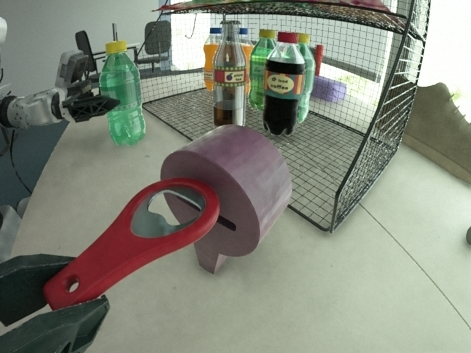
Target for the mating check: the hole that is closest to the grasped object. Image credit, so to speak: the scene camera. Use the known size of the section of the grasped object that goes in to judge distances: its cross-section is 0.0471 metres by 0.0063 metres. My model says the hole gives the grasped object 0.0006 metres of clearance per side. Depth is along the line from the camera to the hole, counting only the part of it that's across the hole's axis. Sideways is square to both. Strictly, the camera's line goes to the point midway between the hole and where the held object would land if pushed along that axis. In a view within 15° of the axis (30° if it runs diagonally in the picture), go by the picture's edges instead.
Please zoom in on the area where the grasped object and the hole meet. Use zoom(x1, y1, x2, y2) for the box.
zoom(0, 60, 280, 340)
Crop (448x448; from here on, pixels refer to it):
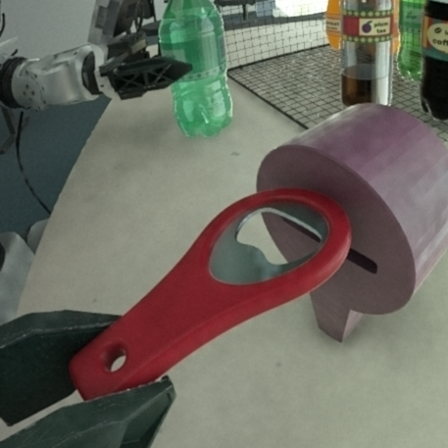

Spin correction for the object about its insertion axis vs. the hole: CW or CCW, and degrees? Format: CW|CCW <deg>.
CW 6

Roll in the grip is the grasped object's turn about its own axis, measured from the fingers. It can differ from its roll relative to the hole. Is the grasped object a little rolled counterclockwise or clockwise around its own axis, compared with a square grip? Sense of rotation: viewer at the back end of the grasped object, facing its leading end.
Counterclockwise

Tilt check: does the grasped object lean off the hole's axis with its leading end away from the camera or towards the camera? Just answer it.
Towards

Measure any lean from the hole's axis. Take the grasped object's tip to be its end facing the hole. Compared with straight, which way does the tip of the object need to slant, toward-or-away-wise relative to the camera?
Away from the camera

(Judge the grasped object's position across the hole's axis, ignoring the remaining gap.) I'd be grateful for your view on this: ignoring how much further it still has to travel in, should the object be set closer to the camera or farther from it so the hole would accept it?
farther

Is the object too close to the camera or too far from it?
Too close

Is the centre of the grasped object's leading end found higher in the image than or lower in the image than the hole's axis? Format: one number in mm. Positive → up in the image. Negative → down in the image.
12
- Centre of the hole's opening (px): [324, 239]
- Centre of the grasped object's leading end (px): [324, 198]
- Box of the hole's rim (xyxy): [280, 208, 377, 273]
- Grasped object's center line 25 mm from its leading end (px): [271, 239]
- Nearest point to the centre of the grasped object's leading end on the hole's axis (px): [323, 240]
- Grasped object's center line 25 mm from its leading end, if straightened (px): [271, 238]
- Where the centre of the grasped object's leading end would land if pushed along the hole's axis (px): [325, 197]
